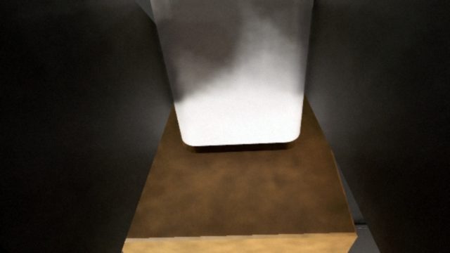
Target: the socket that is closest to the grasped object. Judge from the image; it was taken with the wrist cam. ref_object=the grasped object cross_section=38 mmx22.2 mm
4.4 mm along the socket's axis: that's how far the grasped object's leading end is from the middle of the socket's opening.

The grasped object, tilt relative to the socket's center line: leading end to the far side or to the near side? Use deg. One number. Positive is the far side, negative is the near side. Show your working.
Leading end at (239, 121)
30 mm back along its center line: (234, 37)
If it were straight, that would be at (236, 44)
The difference has a component of 8.3 px to the far side
At about 2.04 px/mm, that's 8.3 / 2.04 = 4.1 mm
Its rear end leans asin(4.1 / 30) = 8° that way, so its leading end points to the near side
Final answer: -8
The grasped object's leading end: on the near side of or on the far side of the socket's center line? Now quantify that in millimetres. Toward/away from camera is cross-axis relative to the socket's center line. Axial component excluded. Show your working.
Leading end at (239, 121), socket at (239, 124)
Gap along the axis ≈ 4.4 mm
Pushed straight in, it lands at (240, 130)
Its miss has a component of 5.8 px to the near side
Scale that way ≈ 2.12 px/mm
Offset = 5.8 / 2.12 = 2.7 mm
Final answer: 2.7 mm to the near side
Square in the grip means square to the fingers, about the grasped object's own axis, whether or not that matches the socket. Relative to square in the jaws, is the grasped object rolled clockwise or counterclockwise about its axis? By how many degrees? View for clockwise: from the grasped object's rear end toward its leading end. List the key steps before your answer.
Across its leading end, its midline runs from (184, 124) to (296, 119)
Square in the fingers, that would run from (184, 125) to (296, 118)
So it's rolled about 1° clockwise
Final answer: 1° clockwise
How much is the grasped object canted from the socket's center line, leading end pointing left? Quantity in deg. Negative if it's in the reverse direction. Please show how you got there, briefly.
Leading end at (239, 121)
30 mm back along its center line: (234, 37)
If it were straight, that would be at (236, 44)
The difference has a component of 1.8 px left
At about 3.72 px/mm, that's 1.8 / 3.72 = 0.5 mm
Its rear end leans asin(0.5 / 30) = 1° that way, so its leading end points right
Final answer: -1
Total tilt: 8°
